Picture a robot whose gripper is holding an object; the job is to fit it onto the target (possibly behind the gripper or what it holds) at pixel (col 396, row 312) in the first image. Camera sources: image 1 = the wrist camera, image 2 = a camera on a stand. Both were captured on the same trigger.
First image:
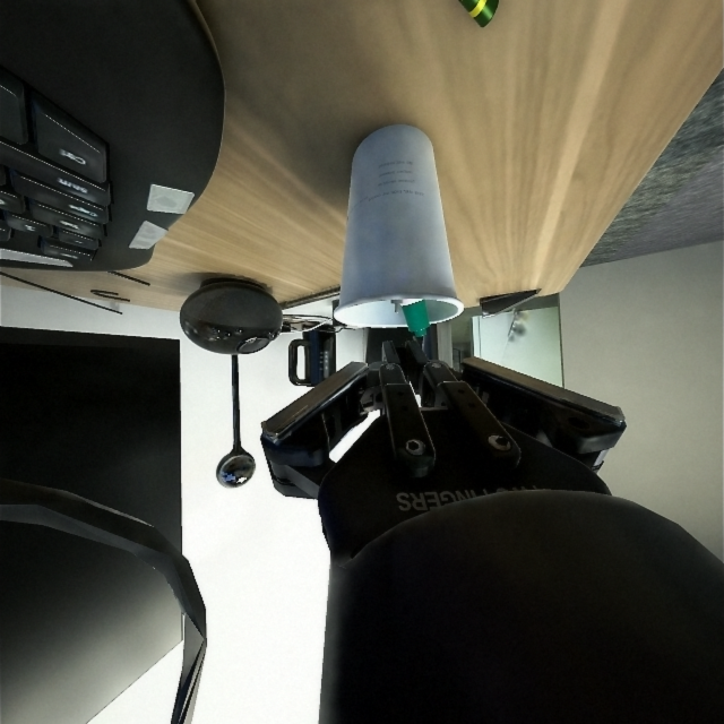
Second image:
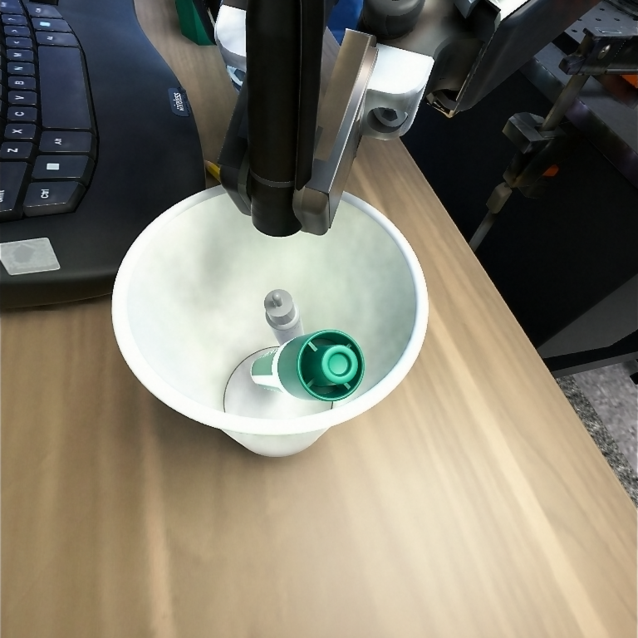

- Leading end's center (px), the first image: [398, 348]
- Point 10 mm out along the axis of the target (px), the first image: [397, 326]
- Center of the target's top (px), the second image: [276, 294]
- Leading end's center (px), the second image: [278, 218]
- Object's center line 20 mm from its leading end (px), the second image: [279, 136]
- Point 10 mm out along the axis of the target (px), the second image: [276, 273]
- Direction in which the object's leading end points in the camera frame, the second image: [-0.11, 0.56, 0.82]
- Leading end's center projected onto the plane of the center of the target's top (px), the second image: [277, 286]
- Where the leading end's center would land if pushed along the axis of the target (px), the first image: [396, 311]
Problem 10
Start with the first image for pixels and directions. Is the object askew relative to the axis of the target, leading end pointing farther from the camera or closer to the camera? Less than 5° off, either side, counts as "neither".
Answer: neither
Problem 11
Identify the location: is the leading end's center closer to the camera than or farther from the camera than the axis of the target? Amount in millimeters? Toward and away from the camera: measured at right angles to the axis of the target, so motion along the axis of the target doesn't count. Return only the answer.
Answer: 3.1 mm closer
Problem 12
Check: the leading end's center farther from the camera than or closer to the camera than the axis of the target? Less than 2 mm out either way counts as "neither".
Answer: Closer
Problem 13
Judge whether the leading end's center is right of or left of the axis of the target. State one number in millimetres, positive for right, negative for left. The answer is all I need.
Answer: -0.1
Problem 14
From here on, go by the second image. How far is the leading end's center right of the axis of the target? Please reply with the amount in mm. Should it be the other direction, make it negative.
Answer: 0.5
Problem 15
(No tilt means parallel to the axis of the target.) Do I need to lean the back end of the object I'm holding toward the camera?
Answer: Yes.
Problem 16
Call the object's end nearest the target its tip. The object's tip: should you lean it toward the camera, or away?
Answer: away
